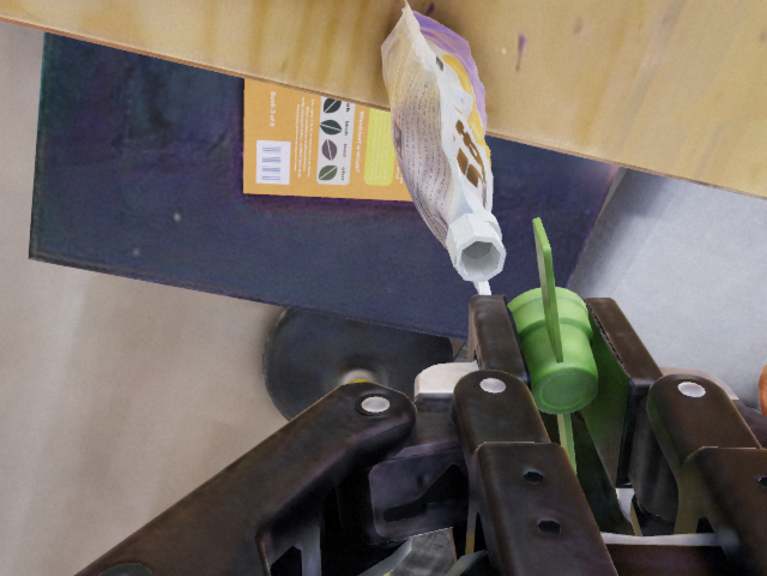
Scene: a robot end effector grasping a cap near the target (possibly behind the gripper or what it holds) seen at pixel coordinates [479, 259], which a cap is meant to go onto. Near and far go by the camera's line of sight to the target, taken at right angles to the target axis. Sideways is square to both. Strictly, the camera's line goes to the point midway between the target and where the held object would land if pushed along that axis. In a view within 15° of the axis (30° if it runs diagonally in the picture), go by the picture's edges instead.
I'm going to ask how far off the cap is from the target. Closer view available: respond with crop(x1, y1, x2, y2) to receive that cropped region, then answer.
crop(410, 210, 640, 440)
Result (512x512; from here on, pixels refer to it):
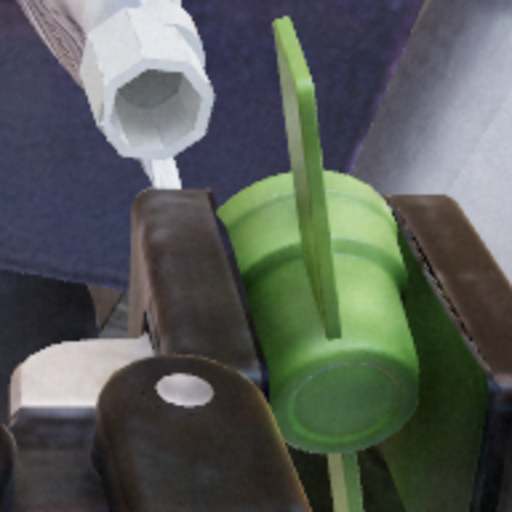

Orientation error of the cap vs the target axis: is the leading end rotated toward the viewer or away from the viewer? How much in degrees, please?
toward, 8 degrees

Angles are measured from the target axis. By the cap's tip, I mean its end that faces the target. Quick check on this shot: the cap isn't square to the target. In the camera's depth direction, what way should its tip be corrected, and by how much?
Away from the camera, 8°

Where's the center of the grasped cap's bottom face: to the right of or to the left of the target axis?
right

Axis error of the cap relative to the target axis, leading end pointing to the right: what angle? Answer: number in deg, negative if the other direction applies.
4
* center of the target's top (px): (155, 110)
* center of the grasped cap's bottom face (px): (294, 244)
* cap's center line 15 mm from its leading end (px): (333, 362)
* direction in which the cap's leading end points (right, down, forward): [-0.07, -0.63, 0.77]
